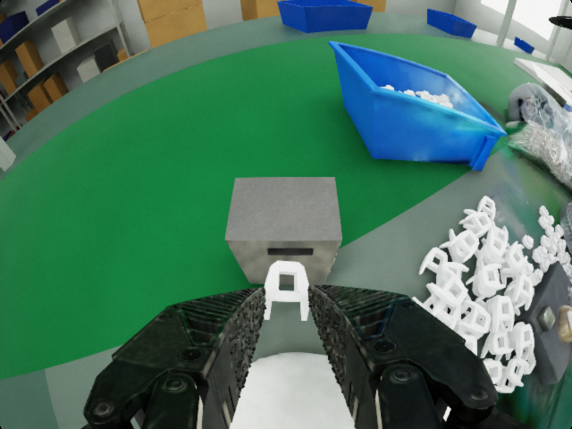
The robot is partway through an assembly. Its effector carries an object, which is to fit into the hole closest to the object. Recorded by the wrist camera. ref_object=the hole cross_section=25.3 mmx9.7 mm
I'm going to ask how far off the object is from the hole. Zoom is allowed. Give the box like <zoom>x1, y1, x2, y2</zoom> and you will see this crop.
<zoom>220, 210, 350, 340</zoom>
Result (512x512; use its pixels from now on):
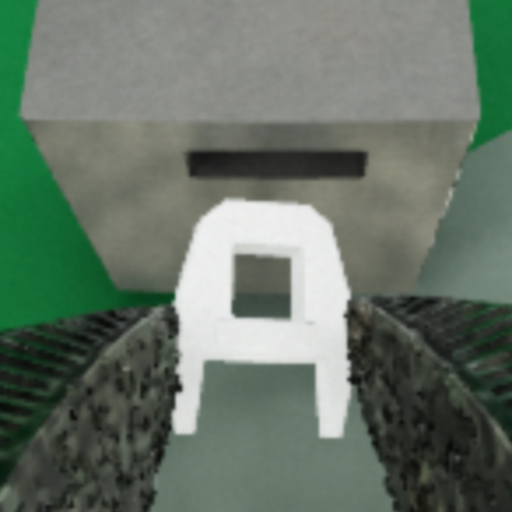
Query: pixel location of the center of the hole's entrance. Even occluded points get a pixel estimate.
(276, 165)
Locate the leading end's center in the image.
(263, 207)
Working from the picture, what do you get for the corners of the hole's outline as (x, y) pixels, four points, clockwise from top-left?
(182, 149), (369, 149), (364, 178), (189, 178)
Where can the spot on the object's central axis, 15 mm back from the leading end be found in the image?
(262, 320)
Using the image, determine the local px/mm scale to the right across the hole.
7.2
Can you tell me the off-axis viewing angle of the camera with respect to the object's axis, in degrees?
75.7
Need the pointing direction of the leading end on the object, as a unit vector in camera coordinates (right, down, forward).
[0.01, -0.90, 0.43]
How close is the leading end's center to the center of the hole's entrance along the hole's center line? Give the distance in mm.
8 mm
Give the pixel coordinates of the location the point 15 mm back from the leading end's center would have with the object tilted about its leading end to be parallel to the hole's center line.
(261, 317)
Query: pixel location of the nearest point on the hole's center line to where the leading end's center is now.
(275, 217)
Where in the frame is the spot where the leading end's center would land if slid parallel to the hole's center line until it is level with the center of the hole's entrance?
(264, 153)
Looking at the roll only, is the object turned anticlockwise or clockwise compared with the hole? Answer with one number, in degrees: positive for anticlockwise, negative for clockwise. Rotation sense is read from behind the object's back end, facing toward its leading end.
-14.7
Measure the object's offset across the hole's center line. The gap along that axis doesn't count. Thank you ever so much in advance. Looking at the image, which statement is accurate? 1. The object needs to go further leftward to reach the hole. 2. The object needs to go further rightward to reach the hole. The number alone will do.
2
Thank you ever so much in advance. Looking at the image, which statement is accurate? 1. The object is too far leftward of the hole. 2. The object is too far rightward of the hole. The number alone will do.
1
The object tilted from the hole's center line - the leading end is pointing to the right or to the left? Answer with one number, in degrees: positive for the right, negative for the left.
-0.3
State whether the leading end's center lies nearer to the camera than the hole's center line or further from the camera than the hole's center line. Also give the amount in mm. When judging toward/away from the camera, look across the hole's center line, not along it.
4 mm nearer
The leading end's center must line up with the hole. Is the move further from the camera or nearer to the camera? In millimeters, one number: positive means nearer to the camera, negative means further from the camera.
-4
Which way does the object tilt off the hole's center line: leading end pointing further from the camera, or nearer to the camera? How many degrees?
7.2 degrees nearer
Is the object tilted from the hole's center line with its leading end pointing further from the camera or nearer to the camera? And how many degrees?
7.2 degrees nearer
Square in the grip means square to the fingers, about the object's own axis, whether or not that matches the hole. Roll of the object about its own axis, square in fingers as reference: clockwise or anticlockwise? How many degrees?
13.6 degrees clockwise
